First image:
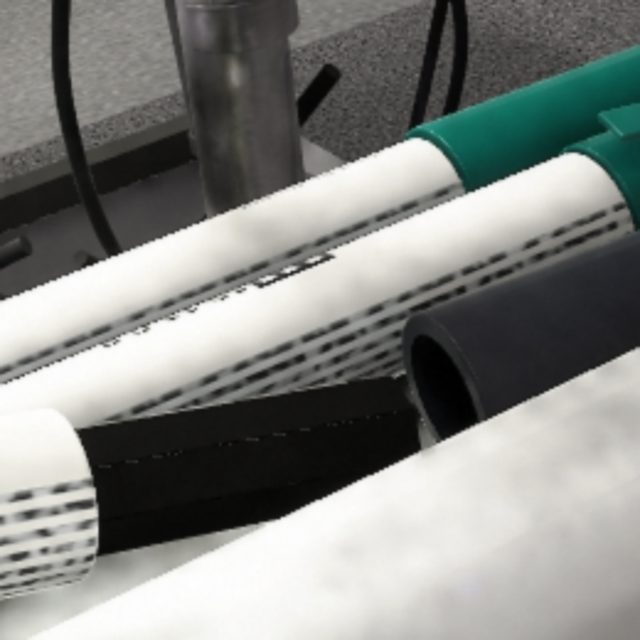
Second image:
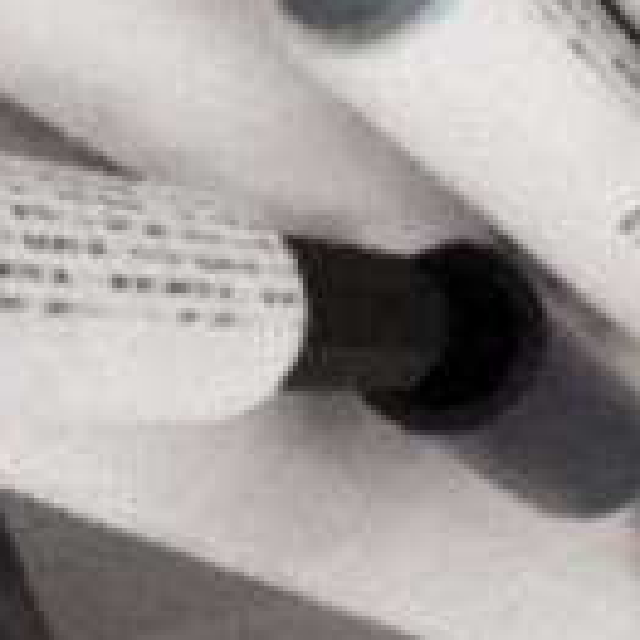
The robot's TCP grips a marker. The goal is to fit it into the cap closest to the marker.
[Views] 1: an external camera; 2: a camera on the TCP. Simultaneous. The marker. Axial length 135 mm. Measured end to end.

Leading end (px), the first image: [388, 433]
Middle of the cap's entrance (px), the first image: [447, 396]
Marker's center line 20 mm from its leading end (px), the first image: [226, 464]
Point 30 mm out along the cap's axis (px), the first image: [208, 495]
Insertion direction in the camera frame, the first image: [0.91, -0.33, 0.25]
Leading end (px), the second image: [378, 321]
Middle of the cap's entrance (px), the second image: [441, 335]
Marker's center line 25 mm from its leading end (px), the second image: [269, 311]
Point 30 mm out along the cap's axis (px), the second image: [313, 234]
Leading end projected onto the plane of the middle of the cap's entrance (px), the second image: [414, 348]
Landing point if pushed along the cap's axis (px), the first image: [460, 404]
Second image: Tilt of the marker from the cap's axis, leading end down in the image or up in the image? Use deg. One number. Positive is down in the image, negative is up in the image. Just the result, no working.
-15
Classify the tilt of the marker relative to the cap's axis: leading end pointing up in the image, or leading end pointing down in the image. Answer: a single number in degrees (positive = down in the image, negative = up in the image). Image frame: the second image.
-15
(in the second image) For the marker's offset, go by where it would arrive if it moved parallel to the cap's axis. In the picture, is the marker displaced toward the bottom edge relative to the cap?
Yes
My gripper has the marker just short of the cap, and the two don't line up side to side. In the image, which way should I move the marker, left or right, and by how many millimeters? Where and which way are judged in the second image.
Right, 3 mm
